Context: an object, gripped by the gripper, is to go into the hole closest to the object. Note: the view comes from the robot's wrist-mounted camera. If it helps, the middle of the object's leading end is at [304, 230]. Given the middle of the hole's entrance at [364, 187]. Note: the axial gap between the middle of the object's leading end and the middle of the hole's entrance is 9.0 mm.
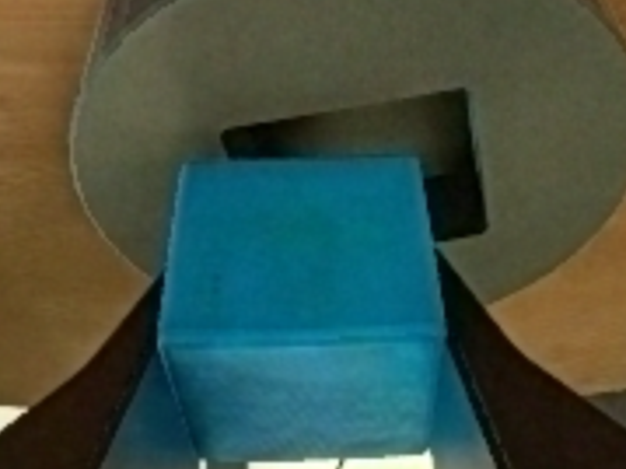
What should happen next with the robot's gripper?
Swing the object's tail end 5° to the far side, pivoting on its leading end. Roll it 10° counterclockwise, as seen from its tail end. Shift the object 9 mm right and 2 mm to the far side. Then push it straight in.
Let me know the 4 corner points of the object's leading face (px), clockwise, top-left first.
[180, 155], [419, 147], [410, 289], [207, 296]
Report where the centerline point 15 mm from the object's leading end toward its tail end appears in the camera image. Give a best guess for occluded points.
[305, 317]
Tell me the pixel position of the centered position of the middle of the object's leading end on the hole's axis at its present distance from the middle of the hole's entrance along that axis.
[368, 236]
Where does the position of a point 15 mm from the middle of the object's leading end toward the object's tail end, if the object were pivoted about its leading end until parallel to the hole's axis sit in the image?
[306, 323]
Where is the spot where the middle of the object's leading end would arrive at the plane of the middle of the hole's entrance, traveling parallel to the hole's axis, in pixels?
[303, 180]
